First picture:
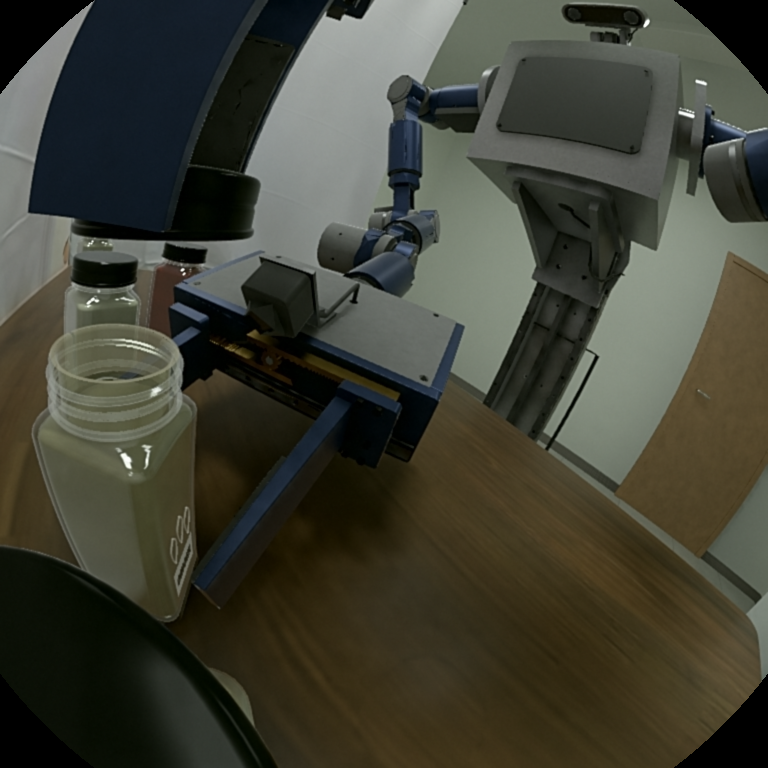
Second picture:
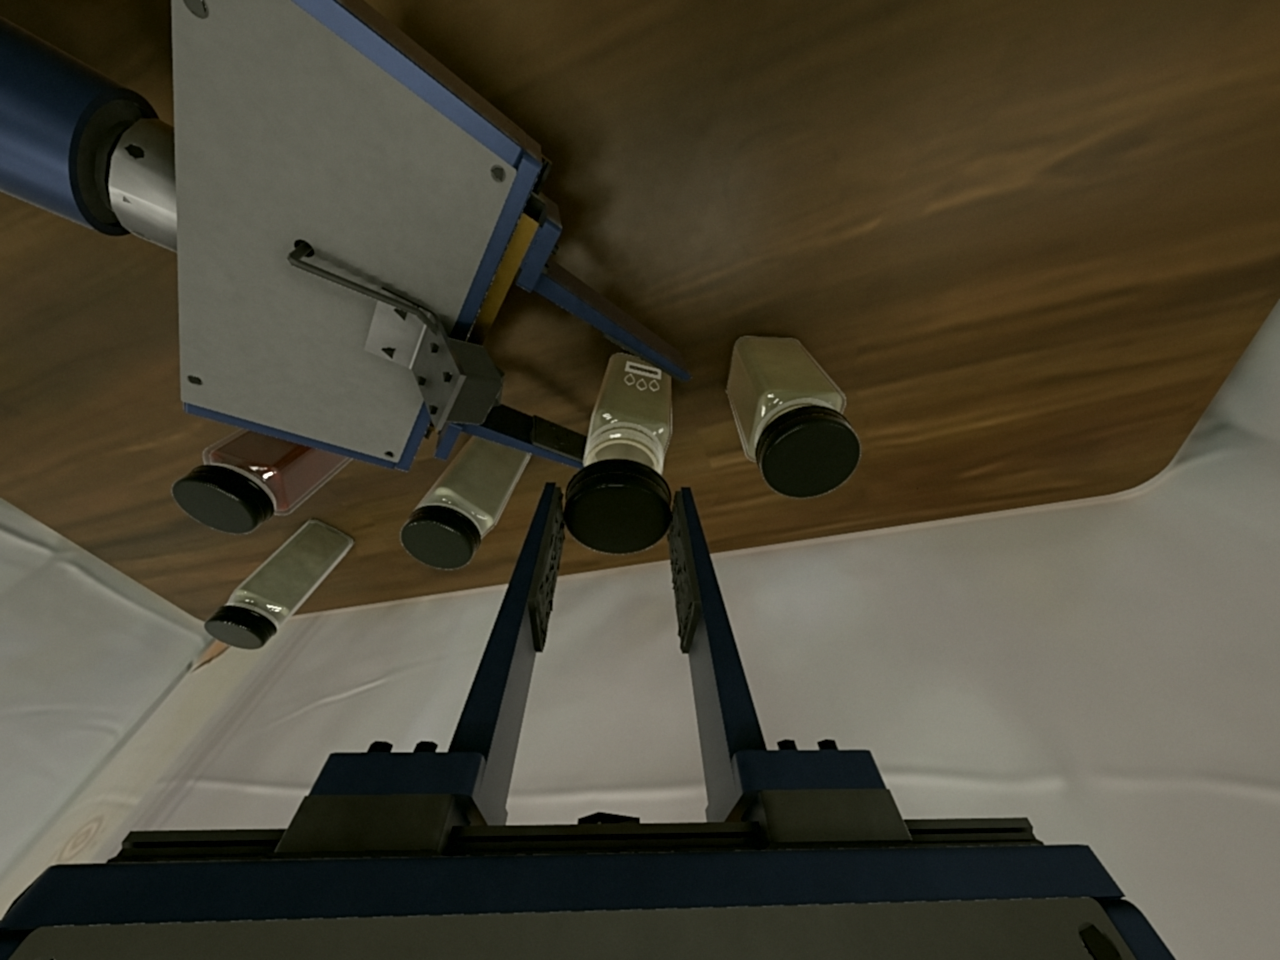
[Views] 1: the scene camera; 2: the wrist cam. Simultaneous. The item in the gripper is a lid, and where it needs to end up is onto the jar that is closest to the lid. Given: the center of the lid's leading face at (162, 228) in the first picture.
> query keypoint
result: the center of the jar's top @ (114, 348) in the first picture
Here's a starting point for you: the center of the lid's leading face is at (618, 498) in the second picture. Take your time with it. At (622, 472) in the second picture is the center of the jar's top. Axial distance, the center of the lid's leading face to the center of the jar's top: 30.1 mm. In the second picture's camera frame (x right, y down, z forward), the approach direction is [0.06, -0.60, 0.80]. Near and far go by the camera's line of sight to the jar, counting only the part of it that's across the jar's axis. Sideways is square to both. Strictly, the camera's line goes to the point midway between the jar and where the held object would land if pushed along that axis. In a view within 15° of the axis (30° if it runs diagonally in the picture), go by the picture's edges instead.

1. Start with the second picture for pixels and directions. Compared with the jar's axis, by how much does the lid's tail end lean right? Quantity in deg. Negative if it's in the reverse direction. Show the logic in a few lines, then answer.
Leading end at (618, 498)
10 mm back along its center line: (617, 517)
If it were straight, that would be at (616, 515)
The difference has a component of 2.0 px right
At about 2.68 px/mm, that's 2.0 / 2.68 = 0.7 mm
Its tail end leans asin(0.7 / 10) = 4° that way, so its leading end points left
So: 4

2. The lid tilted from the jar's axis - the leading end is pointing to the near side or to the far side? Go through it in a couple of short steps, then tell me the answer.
Leading end at (618, 498)
10 mm back along its center line: (617, 517)
If it were straight, that would be at (616, 515)
The difference has a component of 1.6 px to the far side
At about 1.98 px/mm, that's 1.6 / 1.98 = 0.8 mm
Its tail end leans asin(0.8 / 10) = 5° that way, so its leading end points to the near side
So: Near side

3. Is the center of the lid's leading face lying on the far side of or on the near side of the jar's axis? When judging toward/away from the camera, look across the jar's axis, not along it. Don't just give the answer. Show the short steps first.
The second picture: leading end at (618, 498), jar at (622, 472)
The first picture: leading end at (162, 228), jar at (114, 348)
Let g be the gap along the axis, d the offset away from the second picture's camera, and s the offset to the right in the second picture
s ≈ 0.2 mm
In the second picture it looks 10.5 mm out along the axis: 0.59 g + 0.81 d = 10.5
In the first picture it looks 25.6 mm out along the axis: 0.92 g + 0.21 d - 0.34 s = 25.6
Solving: g = 29.9 mm, d = -8.8 mm
So: Near side
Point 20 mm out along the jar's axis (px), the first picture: (121, 266)
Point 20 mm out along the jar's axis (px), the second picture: (618, 499)
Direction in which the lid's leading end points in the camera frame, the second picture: [0.00, -0.67, 0.74]
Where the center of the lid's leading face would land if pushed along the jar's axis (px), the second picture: (625, 456)
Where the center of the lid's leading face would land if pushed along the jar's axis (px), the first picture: (144, 356)
